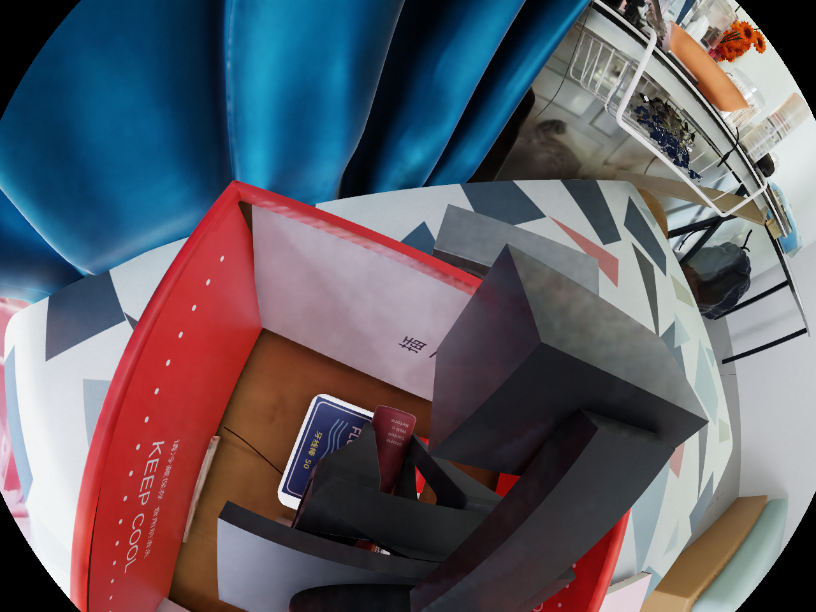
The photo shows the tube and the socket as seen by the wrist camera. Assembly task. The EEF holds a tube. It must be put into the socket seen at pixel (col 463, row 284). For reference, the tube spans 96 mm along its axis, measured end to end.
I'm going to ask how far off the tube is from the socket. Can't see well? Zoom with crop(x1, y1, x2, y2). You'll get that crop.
crop(230, 220, 560, 550)
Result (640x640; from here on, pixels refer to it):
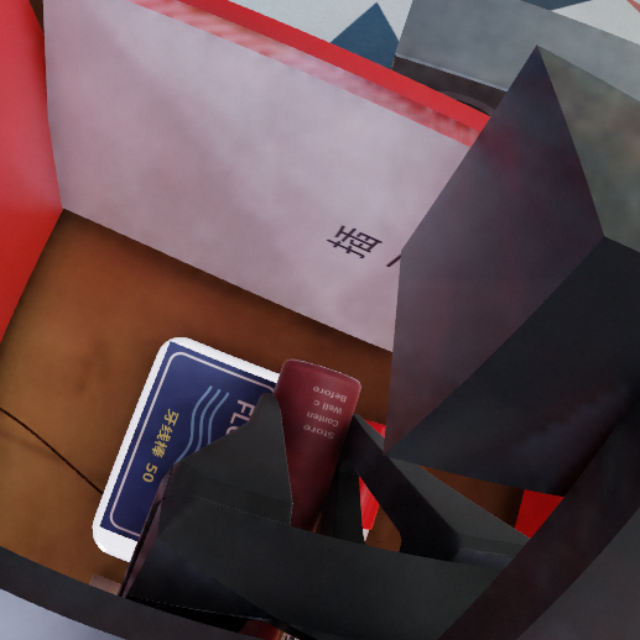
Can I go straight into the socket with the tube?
No. Shift the tube 15.3 mm right and 18.3 mm closer to the camera. Then push it straight in.
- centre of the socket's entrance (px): (453, 124)
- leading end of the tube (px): (324, 370)
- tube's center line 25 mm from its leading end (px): (296, 454)
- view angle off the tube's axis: 84.9°
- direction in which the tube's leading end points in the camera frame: [0.30, -0.86, 0.41]
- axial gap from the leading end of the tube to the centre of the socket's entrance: 75.7 mm
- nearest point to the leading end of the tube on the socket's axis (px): (382, 380)
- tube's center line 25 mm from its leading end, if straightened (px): (295, 454)
